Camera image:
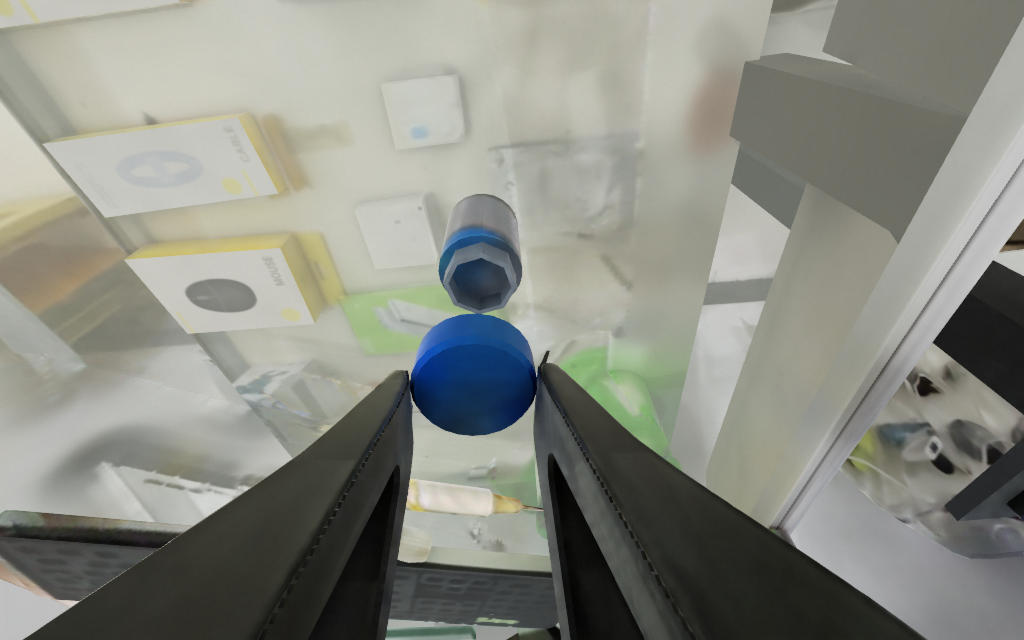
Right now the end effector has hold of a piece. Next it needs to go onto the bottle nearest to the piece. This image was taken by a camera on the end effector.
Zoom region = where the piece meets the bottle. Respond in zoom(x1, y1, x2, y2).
zoom(390, 210, 610, 430)
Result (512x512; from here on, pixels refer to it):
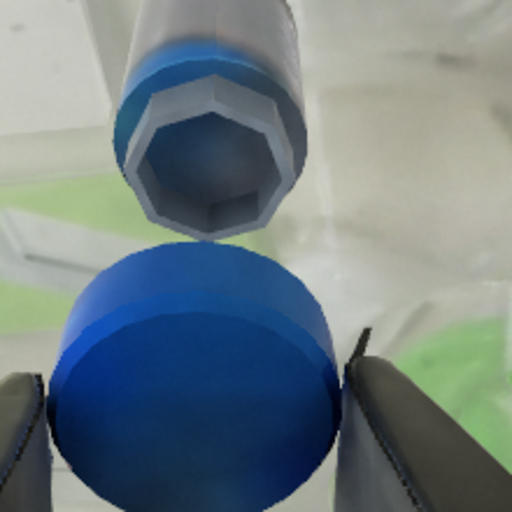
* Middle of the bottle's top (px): (209, 176)
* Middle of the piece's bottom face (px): (197, 358)
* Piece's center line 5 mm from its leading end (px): (196, 391)
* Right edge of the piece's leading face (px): (332, 363)
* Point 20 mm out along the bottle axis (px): (203, 282)
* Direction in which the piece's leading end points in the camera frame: [-0.06, -0.51, 0.86]
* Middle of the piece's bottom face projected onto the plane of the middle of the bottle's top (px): (208, 174)
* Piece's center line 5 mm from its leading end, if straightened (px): (195, 397)
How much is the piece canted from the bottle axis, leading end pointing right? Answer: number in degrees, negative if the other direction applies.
-0.8
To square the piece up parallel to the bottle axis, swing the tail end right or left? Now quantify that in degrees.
0.8° left
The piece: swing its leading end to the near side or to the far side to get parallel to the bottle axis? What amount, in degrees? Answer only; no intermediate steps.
8.6° to the near side
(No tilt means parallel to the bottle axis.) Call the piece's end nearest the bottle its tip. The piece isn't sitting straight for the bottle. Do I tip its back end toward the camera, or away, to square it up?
Away
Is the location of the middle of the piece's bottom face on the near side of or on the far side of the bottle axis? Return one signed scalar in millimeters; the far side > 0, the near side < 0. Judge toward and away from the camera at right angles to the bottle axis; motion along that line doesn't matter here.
0
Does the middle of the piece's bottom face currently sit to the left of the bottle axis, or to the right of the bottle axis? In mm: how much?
0 mm
